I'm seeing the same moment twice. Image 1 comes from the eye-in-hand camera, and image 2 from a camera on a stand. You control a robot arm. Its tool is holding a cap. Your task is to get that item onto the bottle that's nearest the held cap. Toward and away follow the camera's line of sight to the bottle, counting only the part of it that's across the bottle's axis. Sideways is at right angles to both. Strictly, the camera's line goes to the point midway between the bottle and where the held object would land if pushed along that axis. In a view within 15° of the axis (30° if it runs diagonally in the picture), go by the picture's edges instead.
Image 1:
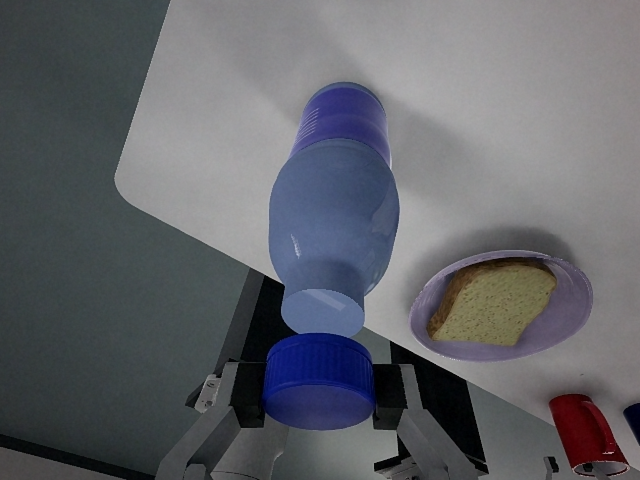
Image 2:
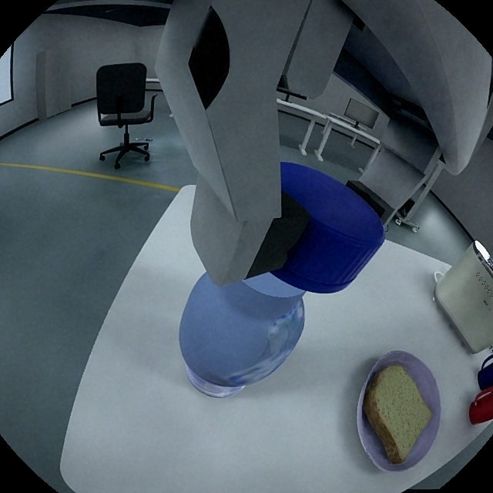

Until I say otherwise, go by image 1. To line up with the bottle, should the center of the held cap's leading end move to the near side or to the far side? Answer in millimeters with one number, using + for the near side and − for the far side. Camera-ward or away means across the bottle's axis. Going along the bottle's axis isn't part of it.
7
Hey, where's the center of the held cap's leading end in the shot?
[319, 362]
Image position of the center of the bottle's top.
[322, 317]
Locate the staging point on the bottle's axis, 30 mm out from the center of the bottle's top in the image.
[315, 388]
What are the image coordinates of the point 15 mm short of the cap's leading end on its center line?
[318, 401]
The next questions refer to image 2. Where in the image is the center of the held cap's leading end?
[301, 240]
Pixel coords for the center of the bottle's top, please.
[273, 259]
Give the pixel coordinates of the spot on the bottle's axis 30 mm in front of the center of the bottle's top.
[304, 192]
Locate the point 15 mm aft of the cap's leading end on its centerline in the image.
[323, 202]
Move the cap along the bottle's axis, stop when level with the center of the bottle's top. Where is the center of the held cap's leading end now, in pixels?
[283, 272]
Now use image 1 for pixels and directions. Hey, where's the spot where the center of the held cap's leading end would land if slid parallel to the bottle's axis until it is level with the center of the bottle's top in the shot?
[323, 327]
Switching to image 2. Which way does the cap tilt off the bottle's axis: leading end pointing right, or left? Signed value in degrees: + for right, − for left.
-2
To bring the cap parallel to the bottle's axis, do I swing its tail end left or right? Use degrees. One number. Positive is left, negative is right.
2
